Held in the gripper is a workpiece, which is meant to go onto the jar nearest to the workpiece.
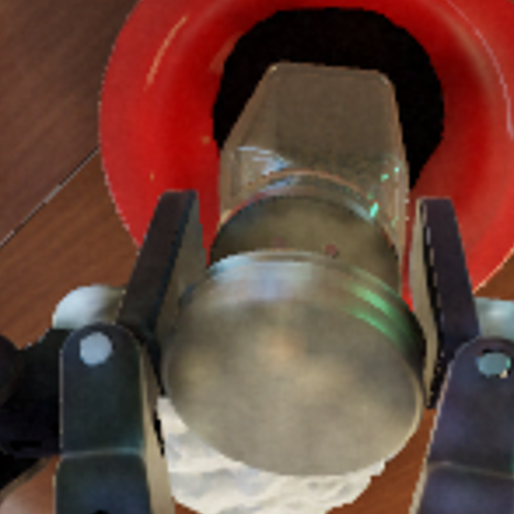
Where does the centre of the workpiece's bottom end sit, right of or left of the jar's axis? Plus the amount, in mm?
Right, 1 mm
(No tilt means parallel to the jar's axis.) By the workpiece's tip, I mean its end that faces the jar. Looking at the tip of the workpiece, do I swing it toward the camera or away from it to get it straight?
Away
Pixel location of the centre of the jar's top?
(304, 288)
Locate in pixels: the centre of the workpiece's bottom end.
(299, 353)
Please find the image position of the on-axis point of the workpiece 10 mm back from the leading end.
(295, 393)
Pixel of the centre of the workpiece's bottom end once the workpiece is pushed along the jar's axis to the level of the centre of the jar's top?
(306, 289)
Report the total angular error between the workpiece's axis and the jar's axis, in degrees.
6°
